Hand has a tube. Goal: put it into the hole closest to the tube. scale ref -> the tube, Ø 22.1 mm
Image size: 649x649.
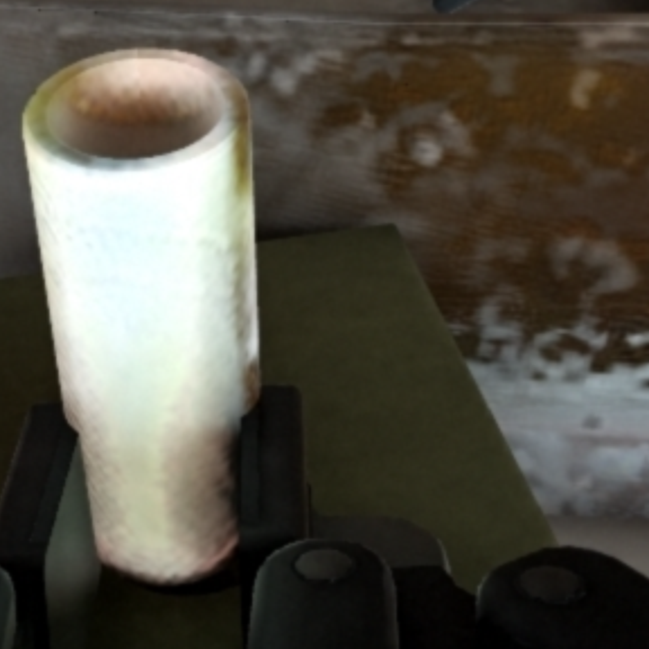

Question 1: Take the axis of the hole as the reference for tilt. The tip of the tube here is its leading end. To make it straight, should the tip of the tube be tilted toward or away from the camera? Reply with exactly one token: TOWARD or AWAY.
TOWARD
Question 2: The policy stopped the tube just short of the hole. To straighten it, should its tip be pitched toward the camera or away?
Its tip should be pitched toward the camera.
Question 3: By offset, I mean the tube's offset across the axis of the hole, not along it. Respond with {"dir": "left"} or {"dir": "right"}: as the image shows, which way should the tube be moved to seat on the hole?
{"dir": "right"}
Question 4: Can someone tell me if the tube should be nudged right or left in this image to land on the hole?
It should be nudged right.
